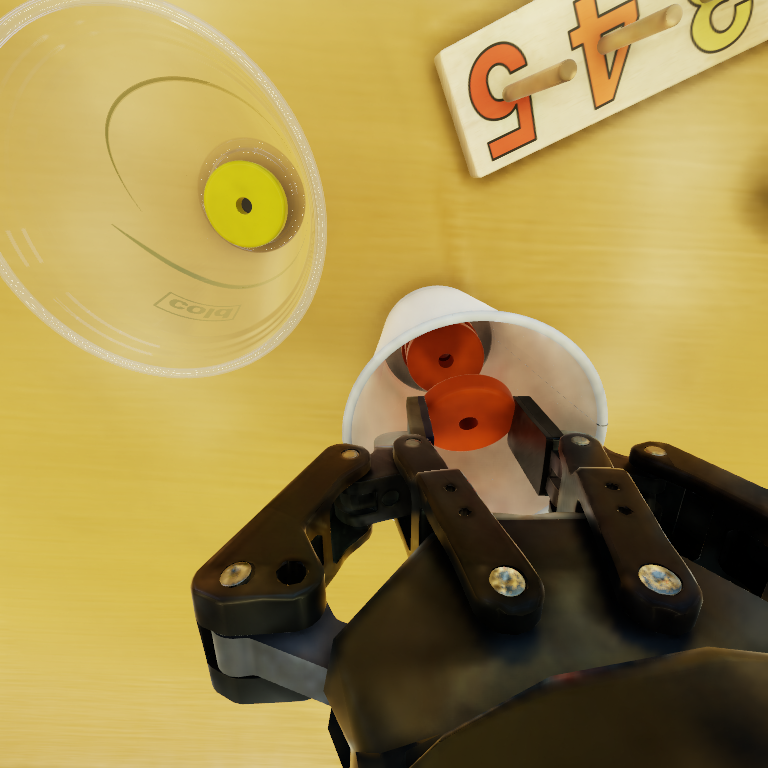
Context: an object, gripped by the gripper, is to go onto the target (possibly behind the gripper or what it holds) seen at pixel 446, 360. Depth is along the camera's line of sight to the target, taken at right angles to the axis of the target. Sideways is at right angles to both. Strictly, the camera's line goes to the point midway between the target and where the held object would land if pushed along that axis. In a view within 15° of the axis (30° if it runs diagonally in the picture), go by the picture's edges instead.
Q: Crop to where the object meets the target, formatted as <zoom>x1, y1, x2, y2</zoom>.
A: <zoom>350, 290, 560, 500</zoom>
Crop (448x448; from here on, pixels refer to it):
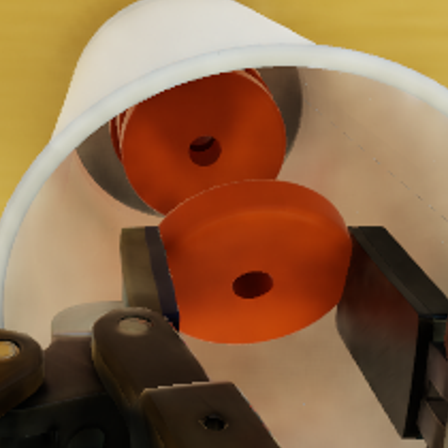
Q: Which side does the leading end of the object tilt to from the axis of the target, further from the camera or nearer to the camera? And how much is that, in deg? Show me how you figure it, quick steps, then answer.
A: If it were straight, the object would be seen about 30° from end-on
It's seen about 49° from end-on
Its back end leans 49 - 30 = 19° further from the camera, so its leading end points nearer to the camera
So: nearer, 19°
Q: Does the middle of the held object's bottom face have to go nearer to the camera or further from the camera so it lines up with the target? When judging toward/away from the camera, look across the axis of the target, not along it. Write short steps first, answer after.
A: Leading end at [243, 248], target at [205, 151]
Gap along the axis ≈ 41.4 mm
Pushed straight on, it lands at [210, 165]
Its miss has a component of 14.8 px further from the camera
Scale that way ≈ 3.98 px/mm
Offset = 14.8 / 3.98 = 3.7 mm
So: nearer
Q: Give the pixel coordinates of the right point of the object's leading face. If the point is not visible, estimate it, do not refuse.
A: [343, 219]
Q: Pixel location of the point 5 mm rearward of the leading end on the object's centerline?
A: [248, 268]
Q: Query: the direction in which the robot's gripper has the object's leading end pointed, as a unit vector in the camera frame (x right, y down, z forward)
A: [-0.04, -0.70, 0.72]
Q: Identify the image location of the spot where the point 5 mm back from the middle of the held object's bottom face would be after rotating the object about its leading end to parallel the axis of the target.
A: [249, 261]
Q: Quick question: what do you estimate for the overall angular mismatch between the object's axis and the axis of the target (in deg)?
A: 20°
